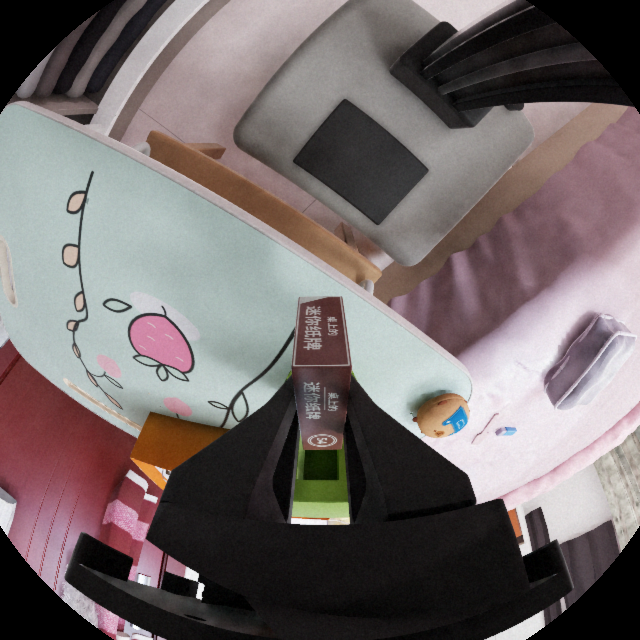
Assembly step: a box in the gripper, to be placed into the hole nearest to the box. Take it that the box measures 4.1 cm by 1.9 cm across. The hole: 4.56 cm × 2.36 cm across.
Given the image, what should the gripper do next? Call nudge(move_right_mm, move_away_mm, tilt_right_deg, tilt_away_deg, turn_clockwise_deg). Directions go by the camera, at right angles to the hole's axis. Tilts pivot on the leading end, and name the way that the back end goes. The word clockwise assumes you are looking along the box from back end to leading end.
nudge(-2.7, -4.8, -1, 1, 2)
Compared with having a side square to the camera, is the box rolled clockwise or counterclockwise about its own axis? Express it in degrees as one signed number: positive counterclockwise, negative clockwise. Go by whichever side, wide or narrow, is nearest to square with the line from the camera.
0
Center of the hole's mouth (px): [318, 445]
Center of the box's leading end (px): [321, 415]
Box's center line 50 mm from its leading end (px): [321, 348]
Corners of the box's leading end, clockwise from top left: [305, 386], [337, 385], [341, 449], [302, 450]
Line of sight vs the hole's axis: 27°
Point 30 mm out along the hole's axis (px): [316, 419]
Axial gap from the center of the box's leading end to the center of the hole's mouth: 26 mm
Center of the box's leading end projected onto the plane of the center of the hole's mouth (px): [322, 438]
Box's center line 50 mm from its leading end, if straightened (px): [318, 346]
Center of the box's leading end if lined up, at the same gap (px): [317, 423]
